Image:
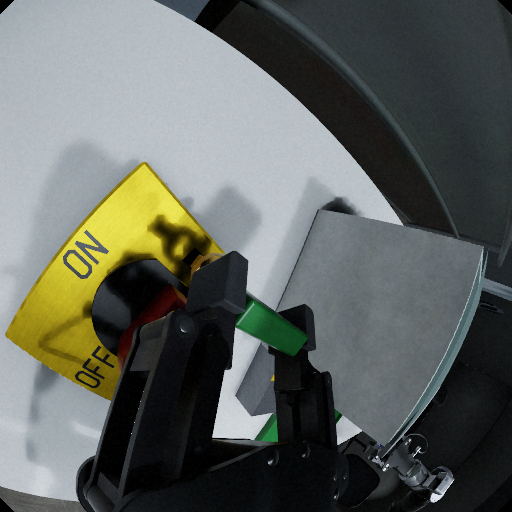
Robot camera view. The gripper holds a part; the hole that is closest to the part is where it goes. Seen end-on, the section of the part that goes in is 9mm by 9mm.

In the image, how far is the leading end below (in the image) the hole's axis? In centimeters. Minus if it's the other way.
-0.3
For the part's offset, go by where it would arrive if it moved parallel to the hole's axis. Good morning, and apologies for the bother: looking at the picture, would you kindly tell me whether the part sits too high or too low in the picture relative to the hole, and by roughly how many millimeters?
Too high, by 3 mm
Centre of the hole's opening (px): (194, 259)
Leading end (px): (199, 263)
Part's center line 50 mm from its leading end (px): (239, 300)
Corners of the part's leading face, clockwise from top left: (198, 253), (208, 261), (199, 272), (189, 265)
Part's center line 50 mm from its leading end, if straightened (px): (241, 299)
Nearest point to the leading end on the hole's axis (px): (202, 267)
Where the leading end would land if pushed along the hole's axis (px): (191, 256)
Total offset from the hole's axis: 0.3 cm
